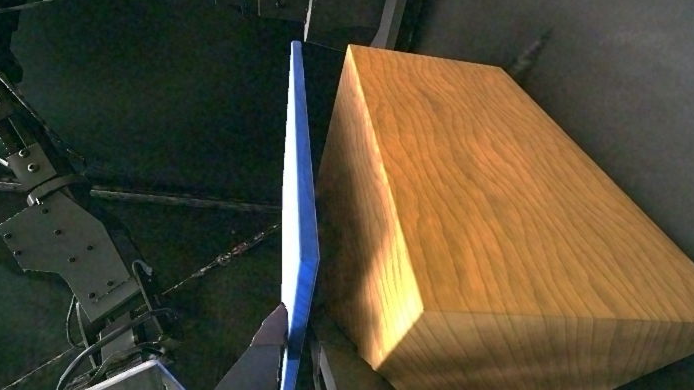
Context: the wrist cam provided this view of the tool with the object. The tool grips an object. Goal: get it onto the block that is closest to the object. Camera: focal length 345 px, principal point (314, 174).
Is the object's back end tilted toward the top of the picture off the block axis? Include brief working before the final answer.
Leading end at (297, 204)
10 mm back along its center line: (279, 204)
If it were straight, that would be at (279, 203)
The difference has a component of 1.0 px toward the bottom of the picture
At about 1.74 px/mm, that's 1.0 / 1.74 = 0.6 mm
Its back end leans asin(0.6 / 10) = 3° that way, so its leading end points toward the top of the picture
=> no

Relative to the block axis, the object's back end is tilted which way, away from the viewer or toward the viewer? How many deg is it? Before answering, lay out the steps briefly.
If it were straight, the object would be seen about 85° from end-on
It's seen about 86° from end-on
Its back end leans 86 - 85 = 1° away from the viewer, so its leading end points toward the viewer
=> away, 1°

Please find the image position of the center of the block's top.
(337, 220)

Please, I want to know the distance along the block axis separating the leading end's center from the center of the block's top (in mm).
21.0 mm

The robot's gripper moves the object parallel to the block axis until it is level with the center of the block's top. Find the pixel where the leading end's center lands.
(332, 207)
